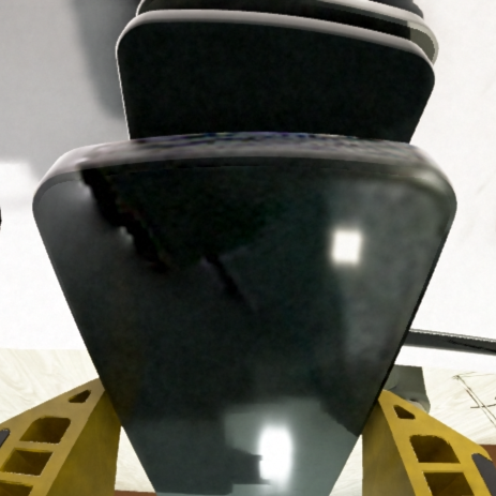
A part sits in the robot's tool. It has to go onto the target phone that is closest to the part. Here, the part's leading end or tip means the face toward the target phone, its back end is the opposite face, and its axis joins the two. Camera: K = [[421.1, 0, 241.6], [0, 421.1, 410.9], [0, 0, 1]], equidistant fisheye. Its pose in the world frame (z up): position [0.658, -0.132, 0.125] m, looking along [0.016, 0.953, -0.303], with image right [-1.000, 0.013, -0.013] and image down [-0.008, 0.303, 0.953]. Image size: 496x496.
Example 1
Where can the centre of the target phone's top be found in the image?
[255, 250]
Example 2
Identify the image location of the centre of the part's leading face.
[242, 385]
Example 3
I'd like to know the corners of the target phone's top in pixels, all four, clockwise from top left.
[109, 27], [449, 62], [312, 354], [168, 348]
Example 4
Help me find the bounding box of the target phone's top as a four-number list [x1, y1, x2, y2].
[109, 27, 449, 354]
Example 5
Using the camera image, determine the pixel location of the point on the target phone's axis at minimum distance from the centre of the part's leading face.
[255, 380]
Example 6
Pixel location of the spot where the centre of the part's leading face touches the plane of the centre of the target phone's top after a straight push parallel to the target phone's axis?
[244, 258]
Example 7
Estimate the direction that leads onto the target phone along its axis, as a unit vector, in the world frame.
[0.00, 0.00, -1.00]
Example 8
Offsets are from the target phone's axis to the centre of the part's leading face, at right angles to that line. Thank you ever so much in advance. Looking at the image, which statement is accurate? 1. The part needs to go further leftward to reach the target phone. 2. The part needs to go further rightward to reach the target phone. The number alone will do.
2
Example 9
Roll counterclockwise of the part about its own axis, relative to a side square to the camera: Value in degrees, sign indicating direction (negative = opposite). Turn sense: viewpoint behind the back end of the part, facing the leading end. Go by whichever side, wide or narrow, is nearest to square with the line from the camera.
1
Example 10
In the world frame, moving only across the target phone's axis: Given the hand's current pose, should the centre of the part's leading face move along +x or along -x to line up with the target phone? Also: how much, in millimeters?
-x, 4 mm
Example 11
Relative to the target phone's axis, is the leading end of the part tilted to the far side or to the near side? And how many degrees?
far side, 14°
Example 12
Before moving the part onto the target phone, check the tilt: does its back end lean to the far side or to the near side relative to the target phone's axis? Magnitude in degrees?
near side, 14°
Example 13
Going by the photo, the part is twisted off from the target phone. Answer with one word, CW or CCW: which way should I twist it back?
CW
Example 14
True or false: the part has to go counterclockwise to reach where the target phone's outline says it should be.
False.
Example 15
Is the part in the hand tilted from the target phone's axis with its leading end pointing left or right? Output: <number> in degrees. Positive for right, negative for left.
1
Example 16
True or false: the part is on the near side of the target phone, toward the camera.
False
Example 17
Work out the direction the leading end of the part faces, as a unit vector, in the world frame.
[-0.02, 0.24, -0.97]
